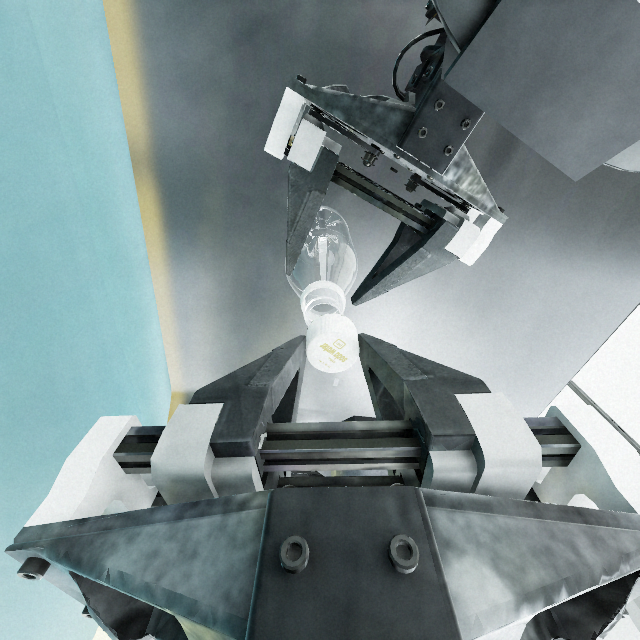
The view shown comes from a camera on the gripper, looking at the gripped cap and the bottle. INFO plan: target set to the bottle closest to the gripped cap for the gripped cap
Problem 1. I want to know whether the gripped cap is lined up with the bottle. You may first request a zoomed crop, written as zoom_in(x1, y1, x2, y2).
zoom_in(270, 270, 380, 380)
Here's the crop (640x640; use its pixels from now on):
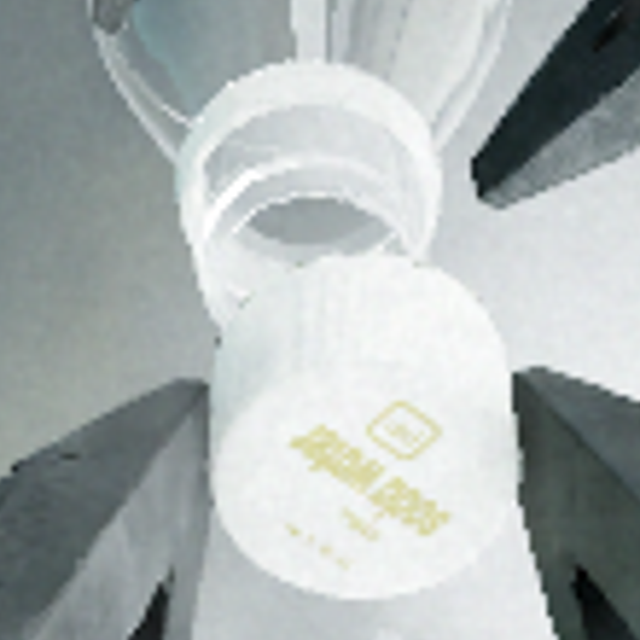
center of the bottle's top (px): (313, 281)
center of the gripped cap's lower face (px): (359, 375)
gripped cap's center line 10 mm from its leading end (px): (362, 433)
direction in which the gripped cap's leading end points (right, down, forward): [0.01, -0.53, 0.85]
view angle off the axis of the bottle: 33°
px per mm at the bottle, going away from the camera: 7.6
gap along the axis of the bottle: 14.8 mm
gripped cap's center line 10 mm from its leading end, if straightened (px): (364, 435)
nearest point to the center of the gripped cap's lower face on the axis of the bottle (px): (316, 359)
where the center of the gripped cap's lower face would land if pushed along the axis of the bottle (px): (352, 296)
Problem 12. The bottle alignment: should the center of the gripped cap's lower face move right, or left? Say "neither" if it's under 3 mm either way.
left
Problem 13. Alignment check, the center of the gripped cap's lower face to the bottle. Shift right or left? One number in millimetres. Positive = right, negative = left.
-4.3
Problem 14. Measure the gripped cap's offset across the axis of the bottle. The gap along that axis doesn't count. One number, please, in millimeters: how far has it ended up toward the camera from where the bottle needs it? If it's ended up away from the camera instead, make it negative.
-2.4 mm
